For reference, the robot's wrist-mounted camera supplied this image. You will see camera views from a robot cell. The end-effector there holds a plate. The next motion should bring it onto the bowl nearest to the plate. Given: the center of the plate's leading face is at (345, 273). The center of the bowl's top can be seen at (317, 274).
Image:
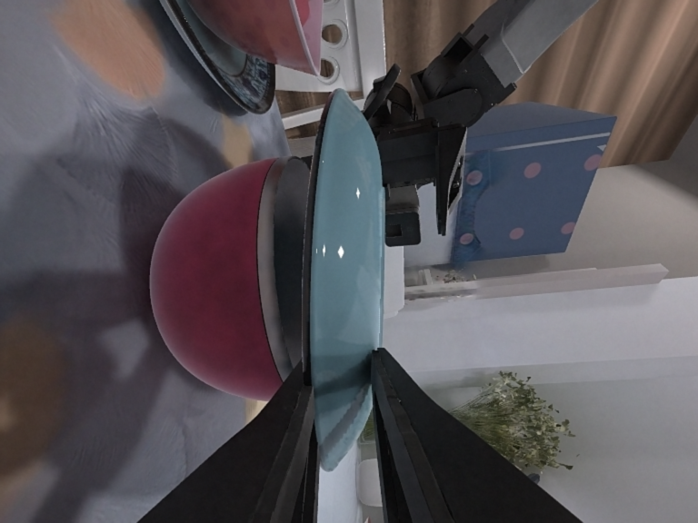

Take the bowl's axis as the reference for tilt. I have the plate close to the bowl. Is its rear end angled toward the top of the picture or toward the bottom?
Bottom

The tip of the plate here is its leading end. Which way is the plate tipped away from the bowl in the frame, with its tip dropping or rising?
rising

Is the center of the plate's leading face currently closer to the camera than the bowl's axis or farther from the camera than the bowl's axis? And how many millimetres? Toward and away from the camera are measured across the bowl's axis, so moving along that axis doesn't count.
Unclear from this view: probably between 6.0 mm farther and 16.0 mm farther. I'd look again from closer, or from another side.
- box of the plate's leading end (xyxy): [299, 88, 357, 471]
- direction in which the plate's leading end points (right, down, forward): [-0.99, -0.02, 0.11]
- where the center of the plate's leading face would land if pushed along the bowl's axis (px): (321, 276)
